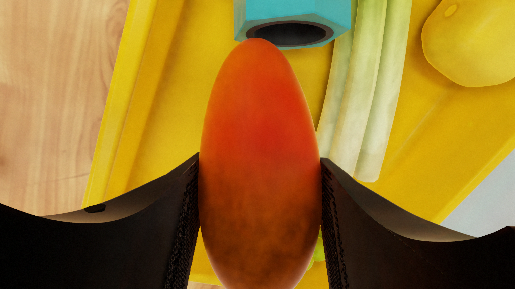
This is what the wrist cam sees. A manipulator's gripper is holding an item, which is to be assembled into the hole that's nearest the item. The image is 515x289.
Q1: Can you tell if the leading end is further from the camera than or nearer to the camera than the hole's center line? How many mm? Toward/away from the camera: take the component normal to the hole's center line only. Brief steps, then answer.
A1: Leading end at [255, 40], hole at [289, 35]
Gap along the axis ≈ 3.9 mm
Pushed straight in, it lands at [255, 32]
Its miss has a component of 4.1 px nearer to the camera
Scale that way ≈ 0.67 px/mm
Offset = 4.1 / 0.67 = 6.1 mm
Final answer: 6.1 mm nearer

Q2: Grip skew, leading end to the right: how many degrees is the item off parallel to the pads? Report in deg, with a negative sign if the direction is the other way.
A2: -4

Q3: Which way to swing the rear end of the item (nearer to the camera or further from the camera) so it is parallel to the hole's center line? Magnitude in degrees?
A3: 11° further

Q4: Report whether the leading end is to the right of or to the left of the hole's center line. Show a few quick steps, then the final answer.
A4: Leading end at [255, 40], hole at [289, 35]
Gap along the axis ≈ 3.9 mm
Pushed straight in, it lands at [255, 32]
Its miss has a component of 33.8 px to the left
Scale that way ≈ 2.03 px/mm
Offset = 33.8 / 2.03 = 16.7 mm
Final answer: Left

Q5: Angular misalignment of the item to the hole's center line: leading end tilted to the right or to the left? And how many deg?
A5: 1° left

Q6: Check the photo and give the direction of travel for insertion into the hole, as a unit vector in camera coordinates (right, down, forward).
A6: [-0.01, -1.00, -0.02]

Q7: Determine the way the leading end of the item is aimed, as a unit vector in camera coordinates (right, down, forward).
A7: [-0.02, -0.98, 0.18]
